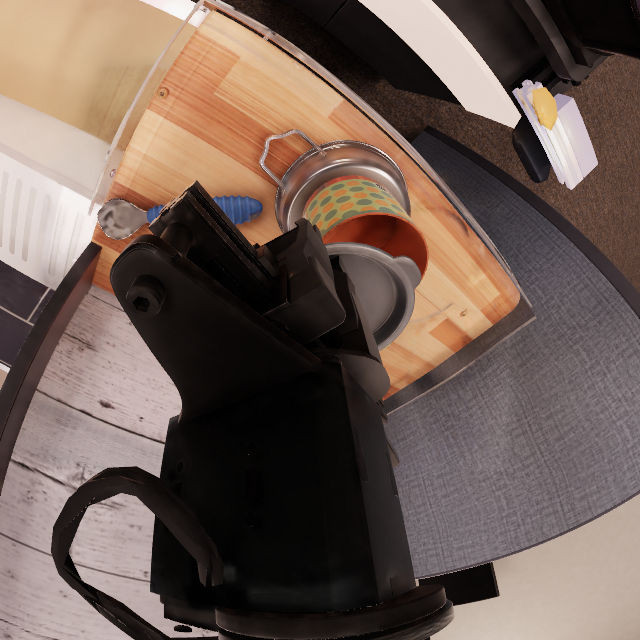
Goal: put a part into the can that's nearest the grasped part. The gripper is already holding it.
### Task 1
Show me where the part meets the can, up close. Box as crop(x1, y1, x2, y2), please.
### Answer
crop(140, 50, 480, 390)
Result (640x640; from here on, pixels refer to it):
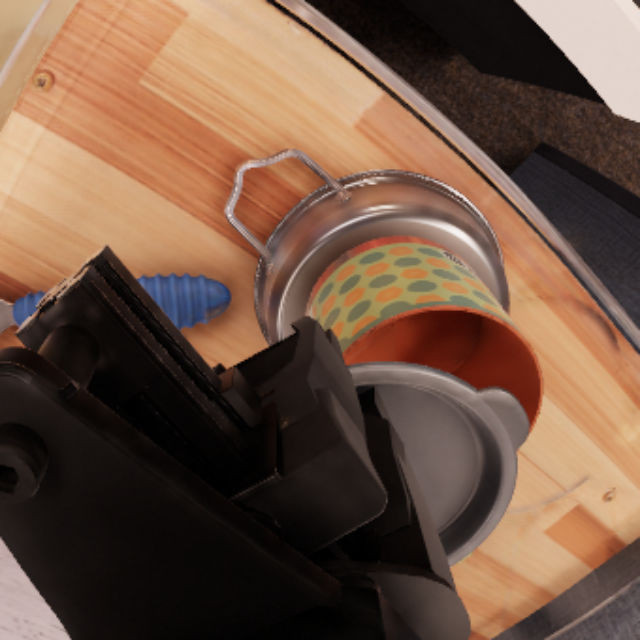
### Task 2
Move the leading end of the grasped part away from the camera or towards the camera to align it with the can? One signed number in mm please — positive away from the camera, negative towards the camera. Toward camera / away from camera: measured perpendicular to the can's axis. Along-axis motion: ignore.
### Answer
9.9
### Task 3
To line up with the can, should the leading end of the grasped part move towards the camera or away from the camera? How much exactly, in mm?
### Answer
9.9 mm away
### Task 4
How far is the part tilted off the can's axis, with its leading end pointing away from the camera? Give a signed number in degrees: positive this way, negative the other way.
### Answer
1
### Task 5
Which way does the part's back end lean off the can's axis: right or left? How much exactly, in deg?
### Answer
1 degree right
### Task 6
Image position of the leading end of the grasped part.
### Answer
[368, 478]
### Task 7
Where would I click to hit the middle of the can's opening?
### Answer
[434, 410]
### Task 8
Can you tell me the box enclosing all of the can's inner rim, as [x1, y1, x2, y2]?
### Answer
[323, 310, 540, 492]
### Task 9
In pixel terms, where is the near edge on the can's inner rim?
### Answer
[410, 313]
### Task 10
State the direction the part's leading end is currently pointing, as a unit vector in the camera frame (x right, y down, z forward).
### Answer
[-0.10, -0.68, 0.72]
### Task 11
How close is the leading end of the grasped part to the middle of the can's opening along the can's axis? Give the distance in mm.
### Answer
30.0 mm
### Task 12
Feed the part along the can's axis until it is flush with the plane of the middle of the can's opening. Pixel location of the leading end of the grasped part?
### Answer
[353, 403]
